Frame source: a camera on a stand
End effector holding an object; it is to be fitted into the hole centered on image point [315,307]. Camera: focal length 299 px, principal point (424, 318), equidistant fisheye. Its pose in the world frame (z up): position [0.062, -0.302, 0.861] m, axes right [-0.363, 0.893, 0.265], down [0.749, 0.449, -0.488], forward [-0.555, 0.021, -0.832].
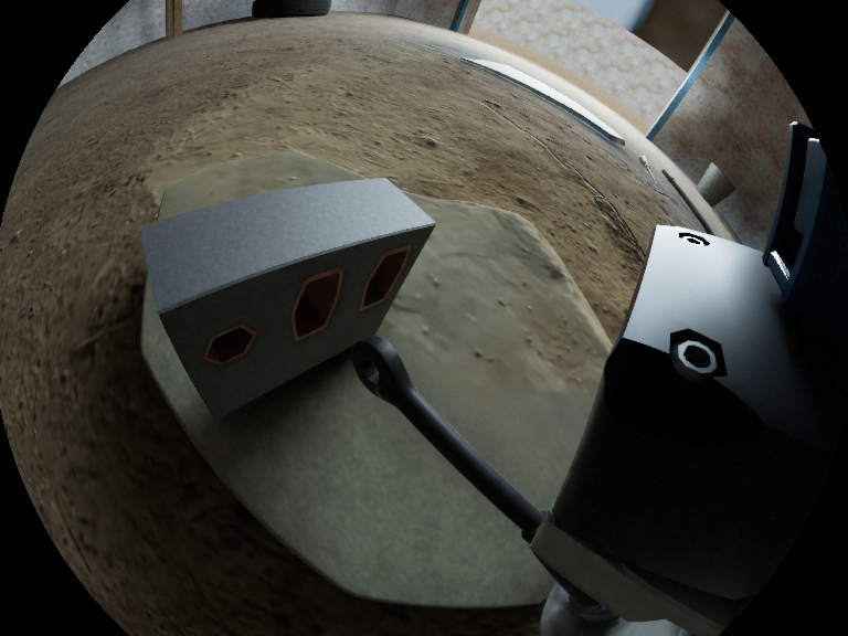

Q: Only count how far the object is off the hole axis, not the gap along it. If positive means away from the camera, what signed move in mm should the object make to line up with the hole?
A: -13 mm
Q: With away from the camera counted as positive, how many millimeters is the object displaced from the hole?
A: 13 mm
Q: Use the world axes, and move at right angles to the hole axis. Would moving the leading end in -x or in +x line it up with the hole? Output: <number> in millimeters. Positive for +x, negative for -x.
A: 6
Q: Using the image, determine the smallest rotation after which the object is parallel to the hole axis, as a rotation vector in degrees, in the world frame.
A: [-3, 1, -2]
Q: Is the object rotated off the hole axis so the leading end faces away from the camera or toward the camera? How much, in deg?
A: Away, 2°
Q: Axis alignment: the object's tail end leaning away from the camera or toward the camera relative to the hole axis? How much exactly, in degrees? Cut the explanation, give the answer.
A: Toward, 2°
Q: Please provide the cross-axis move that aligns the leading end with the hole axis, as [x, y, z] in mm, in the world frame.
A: [6.5, -3.1, 11.3]
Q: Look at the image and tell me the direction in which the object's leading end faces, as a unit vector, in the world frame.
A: [-0.41, -0.91, -0.05]
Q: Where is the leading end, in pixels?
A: (358, 343)
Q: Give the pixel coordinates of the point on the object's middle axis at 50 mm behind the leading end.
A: (475, 469)
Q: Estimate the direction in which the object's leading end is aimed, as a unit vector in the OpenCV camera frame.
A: [-0.68, -0.69, 0.25]
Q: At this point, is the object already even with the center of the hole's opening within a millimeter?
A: No
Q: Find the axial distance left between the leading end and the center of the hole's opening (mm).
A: 11 mm
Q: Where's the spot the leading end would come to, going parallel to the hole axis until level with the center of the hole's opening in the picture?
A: (336, 315)
